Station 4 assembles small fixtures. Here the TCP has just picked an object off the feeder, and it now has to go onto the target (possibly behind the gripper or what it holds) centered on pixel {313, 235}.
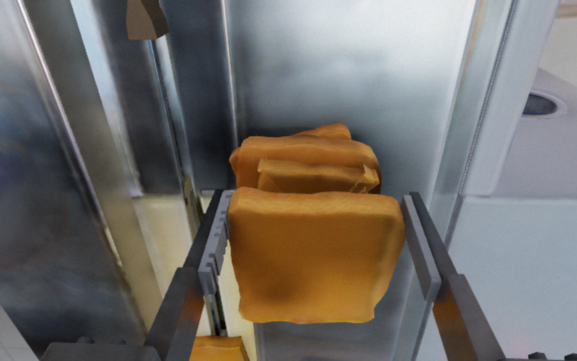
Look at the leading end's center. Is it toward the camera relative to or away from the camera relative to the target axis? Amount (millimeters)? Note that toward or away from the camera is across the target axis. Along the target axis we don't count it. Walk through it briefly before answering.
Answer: Leading end at (311, 255), target at (313, 235)
Gap along the axis ≈ 10.9 mm
Pushed straight on, it lands at (311, 240)
Its miss has a component of 5.5 px away from the camera
Scale that way ≈ 1.45 px/mm
Offset = 5.5 / 1.45 = 3.8 mm
Answer: 3.8 mm away
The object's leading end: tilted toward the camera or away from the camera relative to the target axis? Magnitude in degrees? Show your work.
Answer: If it were straight, the object would be seen about 44° from end-on
It's seen about 53° from end-on
Its rear end leans 53 - 44 = 9° away from the camera, so its leading end points toward the camera
Answer: 9 degrees toward
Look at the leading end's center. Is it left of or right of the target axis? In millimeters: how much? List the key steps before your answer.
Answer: Leading end at (311, 255), target at (313, 235)
Gap along the axis ≈ 10.9 mm
Pushed straight on, it lands at (311, 240)
Its miss has a component of 2.5 px left
Scale that way ≈ 1.91 px/mm
Offset = 2.5 / 1.91 = 1.3 mm
Answer: 1.3 mm left
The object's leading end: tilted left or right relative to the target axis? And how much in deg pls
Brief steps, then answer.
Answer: Leading end at (311, 255)
10 mm back along its center line: (311, 272)
If it were straight, that would be at (311, 270)
The difference has a component of 0.0 px left
At about 2.09 px/mm, that's 0.0 / 2.09 = 0.0 mm
Its rear end leans asin(0.0 / 10) = 0° that way
Answer: 0 degrees
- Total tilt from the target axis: 9 degrees
